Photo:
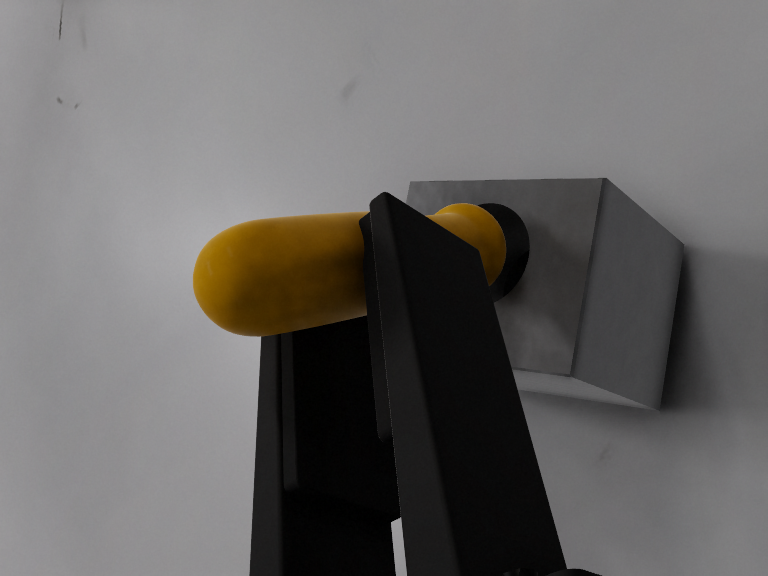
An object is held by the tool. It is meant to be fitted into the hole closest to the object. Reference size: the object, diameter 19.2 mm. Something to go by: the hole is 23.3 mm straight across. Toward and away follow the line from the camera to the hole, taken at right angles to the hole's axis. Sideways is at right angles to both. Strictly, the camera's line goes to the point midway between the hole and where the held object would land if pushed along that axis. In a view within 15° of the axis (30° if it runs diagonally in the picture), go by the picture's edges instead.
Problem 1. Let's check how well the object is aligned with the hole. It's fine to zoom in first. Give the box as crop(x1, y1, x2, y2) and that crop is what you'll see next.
crop(230, 20, 630, 420)
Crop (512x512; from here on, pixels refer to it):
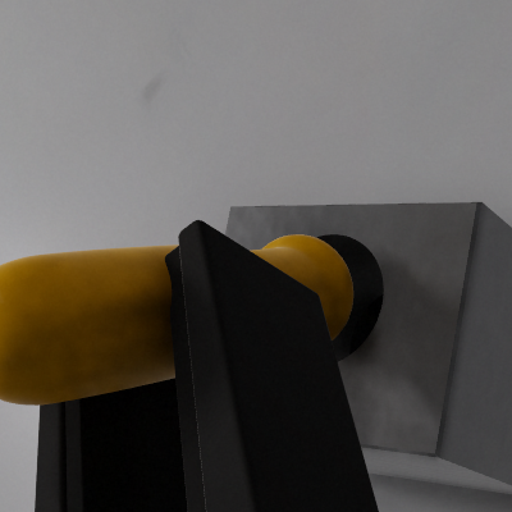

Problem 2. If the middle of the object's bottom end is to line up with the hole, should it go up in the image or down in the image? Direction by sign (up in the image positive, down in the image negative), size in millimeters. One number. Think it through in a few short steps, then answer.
Leading end at (303, 292), hole at (321, 300)
Gap along the axis ≈ 5.3 mm
Pushed straight in, it lands at (320, 301)
Its miss has a component of 1.5 px down in the image
Scale that way ≈ 5.94 px/mm
Offset = 1.5 / 5.94 = 0.3 mm
=> 0.3

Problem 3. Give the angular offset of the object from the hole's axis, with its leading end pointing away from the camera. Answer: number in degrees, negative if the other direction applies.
13

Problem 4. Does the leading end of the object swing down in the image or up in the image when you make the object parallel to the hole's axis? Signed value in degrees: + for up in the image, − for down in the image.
-16

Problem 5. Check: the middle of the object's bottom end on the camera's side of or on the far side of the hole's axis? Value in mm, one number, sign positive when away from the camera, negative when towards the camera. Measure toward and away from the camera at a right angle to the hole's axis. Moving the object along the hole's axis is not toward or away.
0.1

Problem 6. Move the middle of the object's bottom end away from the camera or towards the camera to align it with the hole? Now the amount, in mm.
0.1 mm towards

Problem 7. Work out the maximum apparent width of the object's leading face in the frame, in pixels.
116

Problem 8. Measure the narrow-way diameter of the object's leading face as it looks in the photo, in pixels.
102

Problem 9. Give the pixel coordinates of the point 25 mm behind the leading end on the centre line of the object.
(224, 304)

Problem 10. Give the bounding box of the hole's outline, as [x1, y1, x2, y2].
[263, 234, 383, 367]

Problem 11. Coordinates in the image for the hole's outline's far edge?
(273, 274)

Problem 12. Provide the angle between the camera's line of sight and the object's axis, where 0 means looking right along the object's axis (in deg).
28

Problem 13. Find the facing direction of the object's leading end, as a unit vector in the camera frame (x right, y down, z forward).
[0.55, -0.10, 0.83]

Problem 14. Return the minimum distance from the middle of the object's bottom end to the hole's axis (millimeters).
0.3
